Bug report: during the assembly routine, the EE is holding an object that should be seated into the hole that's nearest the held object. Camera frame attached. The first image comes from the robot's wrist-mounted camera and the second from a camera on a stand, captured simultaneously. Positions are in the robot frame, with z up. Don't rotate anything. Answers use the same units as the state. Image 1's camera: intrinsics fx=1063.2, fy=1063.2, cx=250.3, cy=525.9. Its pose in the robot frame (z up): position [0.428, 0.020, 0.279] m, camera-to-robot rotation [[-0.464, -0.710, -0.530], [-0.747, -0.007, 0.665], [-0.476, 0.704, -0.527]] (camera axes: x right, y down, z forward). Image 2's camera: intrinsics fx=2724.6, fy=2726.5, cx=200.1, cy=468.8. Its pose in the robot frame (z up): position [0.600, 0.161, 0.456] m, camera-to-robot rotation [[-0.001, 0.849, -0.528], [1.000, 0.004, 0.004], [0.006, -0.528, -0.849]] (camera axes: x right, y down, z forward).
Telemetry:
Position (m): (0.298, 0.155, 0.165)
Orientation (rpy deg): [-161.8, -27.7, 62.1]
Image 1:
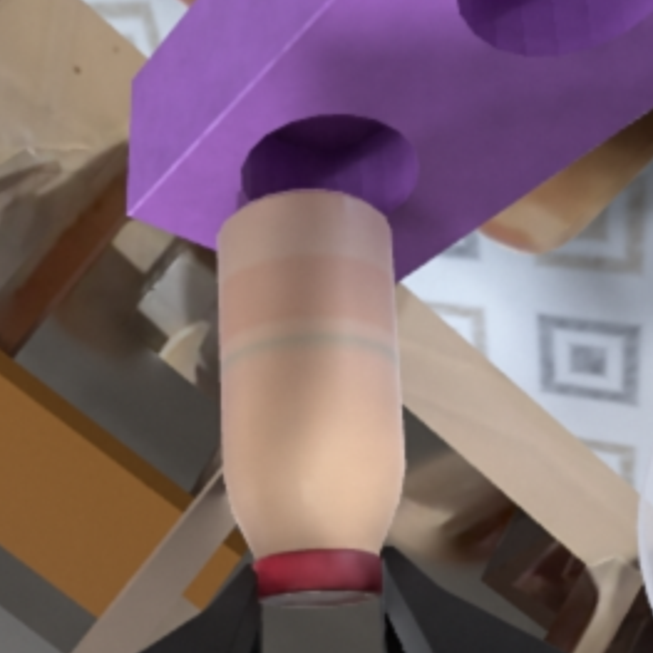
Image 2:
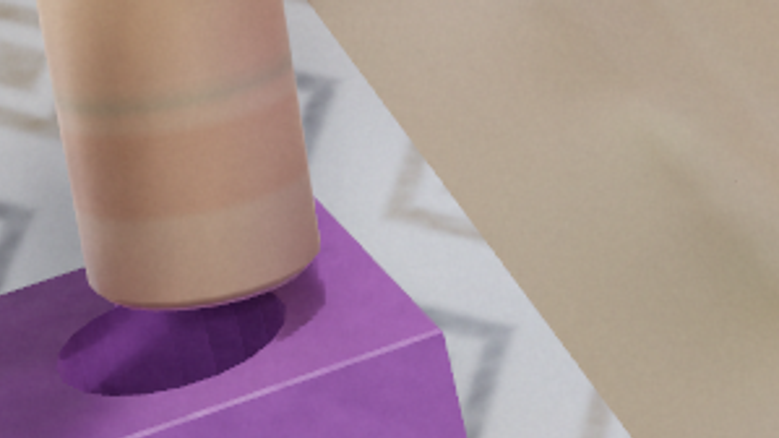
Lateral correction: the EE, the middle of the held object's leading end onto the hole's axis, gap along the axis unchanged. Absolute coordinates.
(0.300, 0.147, 0.164)
